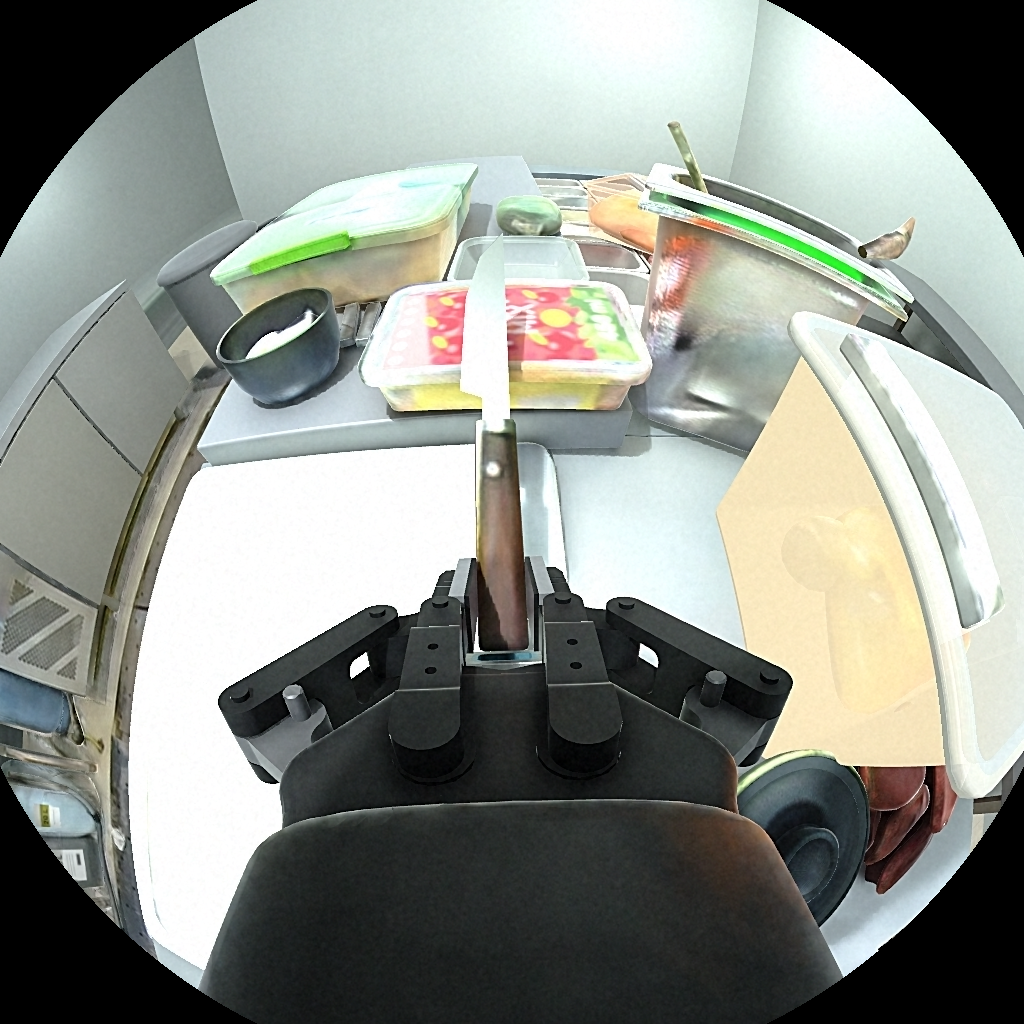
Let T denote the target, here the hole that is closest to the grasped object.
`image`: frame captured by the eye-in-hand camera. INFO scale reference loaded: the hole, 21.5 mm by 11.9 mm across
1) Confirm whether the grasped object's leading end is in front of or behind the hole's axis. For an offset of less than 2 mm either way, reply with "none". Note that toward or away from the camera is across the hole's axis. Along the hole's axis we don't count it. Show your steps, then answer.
Leading end at [504, 649], hole at [504, 656]
Gap along the axis ≈ 1.4 mm
Pushed straight in, it lands at [504, 652]
Its miss has a component of 3.9 px away from the viewer
Scale that way ≈ 0.53 px/mm
Offset = 3.9 / 0.53 = 7.4 mm
Answer: Behind
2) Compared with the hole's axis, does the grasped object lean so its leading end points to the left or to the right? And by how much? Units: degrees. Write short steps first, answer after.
Leading end at [504, 649]
50 mm back along its center line: [499, 530]
If it were straight, that would be at [498, 530]
The difference has a component of 0.4 px to the right
At about 2.4 px/mm, that's 0.4 / 2.4 = 0.2 mm
Its tail end leans asin(0.2 / 50) = 0° that way
Answer: 0 degrees
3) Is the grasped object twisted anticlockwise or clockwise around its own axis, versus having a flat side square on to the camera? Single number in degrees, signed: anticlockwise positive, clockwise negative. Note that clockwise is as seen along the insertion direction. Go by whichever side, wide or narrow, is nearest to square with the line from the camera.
-1
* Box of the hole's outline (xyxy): [476, 652, 532, 660]
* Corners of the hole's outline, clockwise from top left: [479, 654], [531, 652], [532, 658], [476, 660]
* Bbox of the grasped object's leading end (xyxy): [479, 646, 528, 652]
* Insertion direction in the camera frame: [0.04, 0.99, -0.14]
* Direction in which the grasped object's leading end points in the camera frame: [0.04, 0.99, -0.13]
